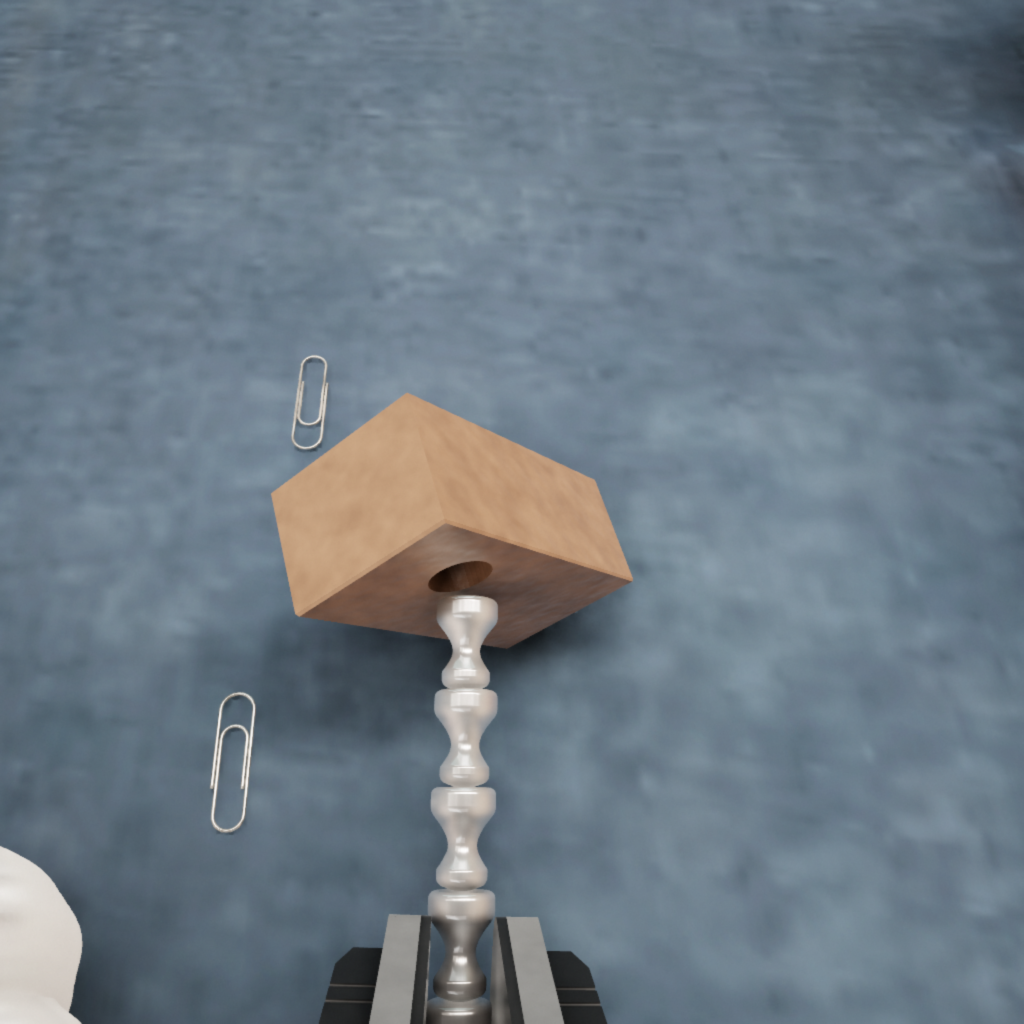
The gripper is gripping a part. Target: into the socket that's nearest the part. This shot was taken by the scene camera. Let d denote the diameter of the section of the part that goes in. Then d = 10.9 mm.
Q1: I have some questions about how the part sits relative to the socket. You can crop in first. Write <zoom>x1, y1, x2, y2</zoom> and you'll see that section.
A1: <zoom>260, 500, 590, 830</zoom>
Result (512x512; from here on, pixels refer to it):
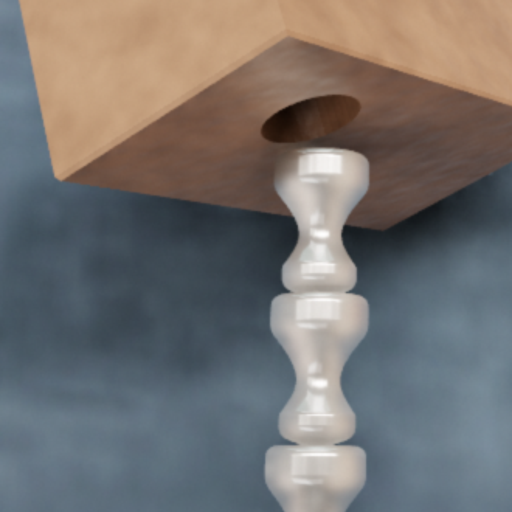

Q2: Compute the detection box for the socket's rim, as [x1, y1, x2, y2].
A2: [260, 94, 360, 143]

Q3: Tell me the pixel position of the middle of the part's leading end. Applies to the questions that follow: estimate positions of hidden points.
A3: [322, 155]

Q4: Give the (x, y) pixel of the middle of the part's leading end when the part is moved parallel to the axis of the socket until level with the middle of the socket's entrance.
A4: [316, 138]

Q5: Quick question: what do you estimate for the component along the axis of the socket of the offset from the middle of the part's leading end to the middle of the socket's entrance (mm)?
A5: 2

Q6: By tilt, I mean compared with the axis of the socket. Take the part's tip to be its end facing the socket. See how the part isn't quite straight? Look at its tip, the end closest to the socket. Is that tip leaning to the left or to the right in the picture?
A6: Right

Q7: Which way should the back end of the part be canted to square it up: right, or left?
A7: It should be canted right.

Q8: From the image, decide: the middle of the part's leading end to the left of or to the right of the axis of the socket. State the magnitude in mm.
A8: 0 mm

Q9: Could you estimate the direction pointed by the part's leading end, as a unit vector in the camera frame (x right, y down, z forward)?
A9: [0.01, -0.95, 0.31]

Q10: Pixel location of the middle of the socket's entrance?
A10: [311, 119]

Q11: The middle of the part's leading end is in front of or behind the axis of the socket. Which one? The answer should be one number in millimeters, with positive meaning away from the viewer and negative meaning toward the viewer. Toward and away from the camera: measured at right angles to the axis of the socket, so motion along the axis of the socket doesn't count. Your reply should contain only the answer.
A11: 6

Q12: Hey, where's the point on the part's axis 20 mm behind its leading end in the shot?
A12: [317, 332]

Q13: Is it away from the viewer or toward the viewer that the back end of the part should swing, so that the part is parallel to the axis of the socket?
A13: toward

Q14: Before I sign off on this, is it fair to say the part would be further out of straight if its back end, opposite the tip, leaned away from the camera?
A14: Yes

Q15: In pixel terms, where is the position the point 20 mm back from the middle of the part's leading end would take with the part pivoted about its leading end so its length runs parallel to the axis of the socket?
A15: [370, 319]

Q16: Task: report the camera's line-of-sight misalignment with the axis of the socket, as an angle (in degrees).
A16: 67

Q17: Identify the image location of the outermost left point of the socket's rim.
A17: [261, 134]
